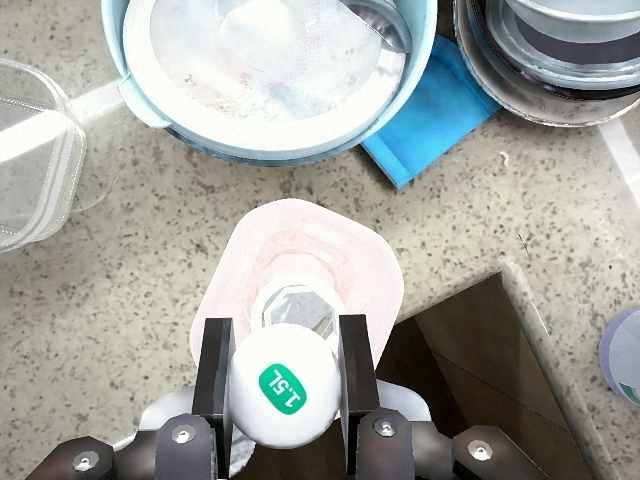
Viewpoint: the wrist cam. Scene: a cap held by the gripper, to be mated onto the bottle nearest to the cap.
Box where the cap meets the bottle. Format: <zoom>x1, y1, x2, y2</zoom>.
<zoom>200, 230, 450, 480</zoom>
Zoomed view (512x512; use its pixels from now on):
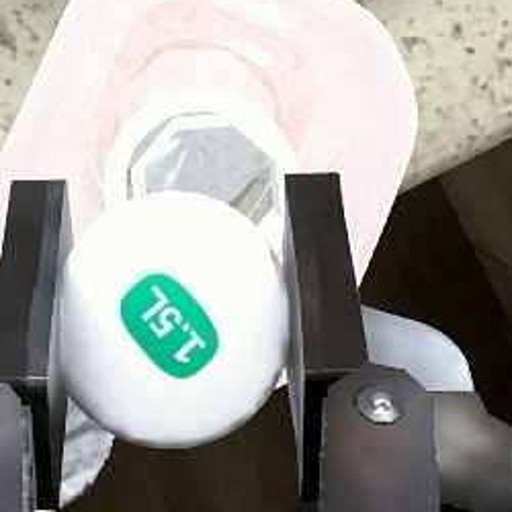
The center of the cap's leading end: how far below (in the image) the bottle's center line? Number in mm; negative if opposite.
13
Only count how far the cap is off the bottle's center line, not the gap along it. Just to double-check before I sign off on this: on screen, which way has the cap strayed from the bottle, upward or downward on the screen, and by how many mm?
Downward, 13 mm
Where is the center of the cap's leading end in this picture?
(173, 305)
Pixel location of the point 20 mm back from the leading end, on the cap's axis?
(170, 327)
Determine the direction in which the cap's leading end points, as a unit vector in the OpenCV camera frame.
[-0.04, 0.08, 1.00]
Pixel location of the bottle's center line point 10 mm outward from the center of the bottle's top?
(211, 200)
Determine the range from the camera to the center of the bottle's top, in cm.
20.6 cm
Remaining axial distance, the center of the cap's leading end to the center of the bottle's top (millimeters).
Unclear from nearly end-on: probably 17 to 39 mm. A look from the side would help.
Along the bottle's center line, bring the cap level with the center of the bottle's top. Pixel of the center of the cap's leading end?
(175, 280)
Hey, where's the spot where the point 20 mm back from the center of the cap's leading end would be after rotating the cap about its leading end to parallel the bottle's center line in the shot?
(172, 333)
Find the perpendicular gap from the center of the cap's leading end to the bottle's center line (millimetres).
14 mm
